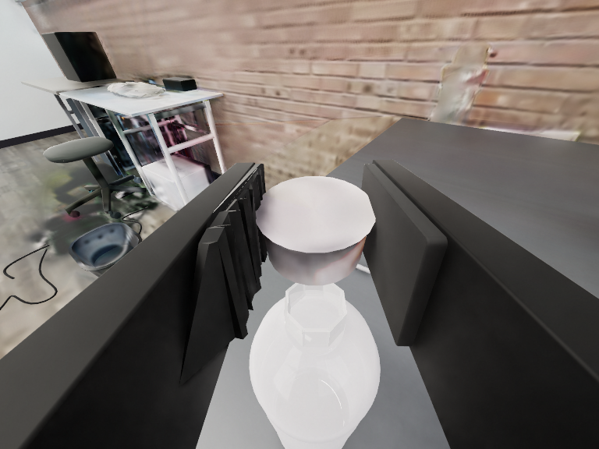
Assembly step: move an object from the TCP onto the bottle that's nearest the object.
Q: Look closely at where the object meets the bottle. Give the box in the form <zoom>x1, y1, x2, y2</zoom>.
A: <zoom>210, 190, 400, 380</zoom>
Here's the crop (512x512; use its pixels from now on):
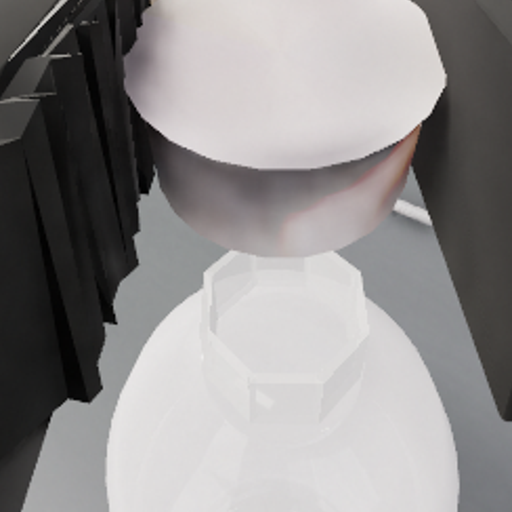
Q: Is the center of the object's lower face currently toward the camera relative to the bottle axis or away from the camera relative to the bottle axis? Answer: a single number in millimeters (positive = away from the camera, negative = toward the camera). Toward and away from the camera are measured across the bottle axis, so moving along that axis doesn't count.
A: 4.0
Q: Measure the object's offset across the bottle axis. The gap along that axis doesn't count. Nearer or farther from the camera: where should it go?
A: nearer
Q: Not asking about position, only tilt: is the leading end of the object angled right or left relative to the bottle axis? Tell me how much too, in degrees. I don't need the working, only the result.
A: 0 degrees
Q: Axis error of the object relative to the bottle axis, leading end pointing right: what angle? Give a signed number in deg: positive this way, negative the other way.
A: 0
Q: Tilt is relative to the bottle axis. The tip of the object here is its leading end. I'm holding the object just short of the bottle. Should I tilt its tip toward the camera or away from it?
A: Toward the camera.
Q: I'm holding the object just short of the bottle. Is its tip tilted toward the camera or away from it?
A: Away from the camera.
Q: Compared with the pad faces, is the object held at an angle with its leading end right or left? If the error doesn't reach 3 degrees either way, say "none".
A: none
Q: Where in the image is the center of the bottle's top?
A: (283, 301)
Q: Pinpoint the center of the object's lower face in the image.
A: (280, 148)
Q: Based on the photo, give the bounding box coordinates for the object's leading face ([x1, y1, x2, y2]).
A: [155, 67, 408, 258]
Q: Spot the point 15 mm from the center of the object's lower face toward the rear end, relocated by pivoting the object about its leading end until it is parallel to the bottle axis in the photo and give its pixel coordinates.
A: (281, 52)
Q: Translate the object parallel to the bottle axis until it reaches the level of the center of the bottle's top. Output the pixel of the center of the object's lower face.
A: (278, 277)
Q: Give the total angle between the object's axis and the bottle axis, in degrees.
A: 3 degrees
